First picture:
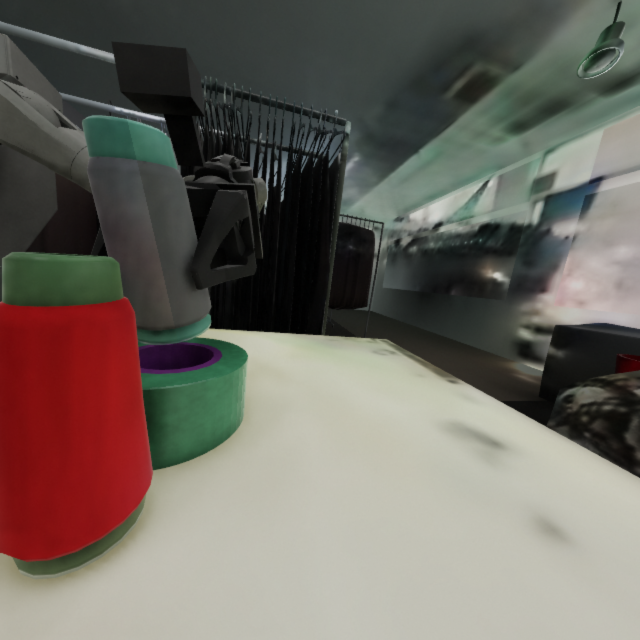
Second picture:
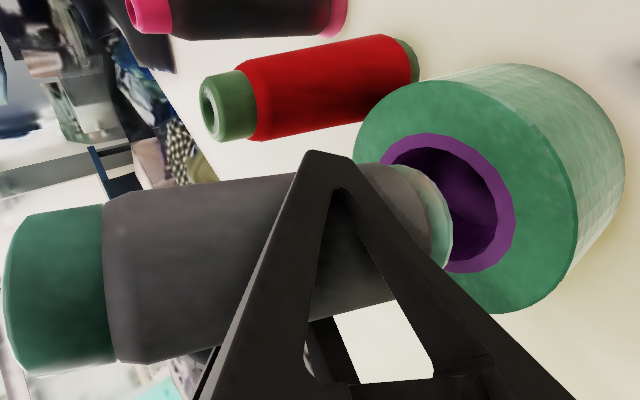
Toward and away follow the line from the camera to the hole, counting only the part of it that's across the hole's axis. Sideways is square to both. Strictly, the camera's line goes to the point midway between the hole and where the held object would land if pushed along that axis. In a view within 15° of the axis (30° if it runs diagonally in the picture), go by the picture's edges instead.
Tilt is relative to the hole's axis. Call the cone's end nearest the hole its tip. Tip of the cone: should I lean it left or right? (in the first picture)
Left.
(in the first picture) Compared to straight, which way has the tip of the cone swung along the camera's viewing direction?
Away from the camera
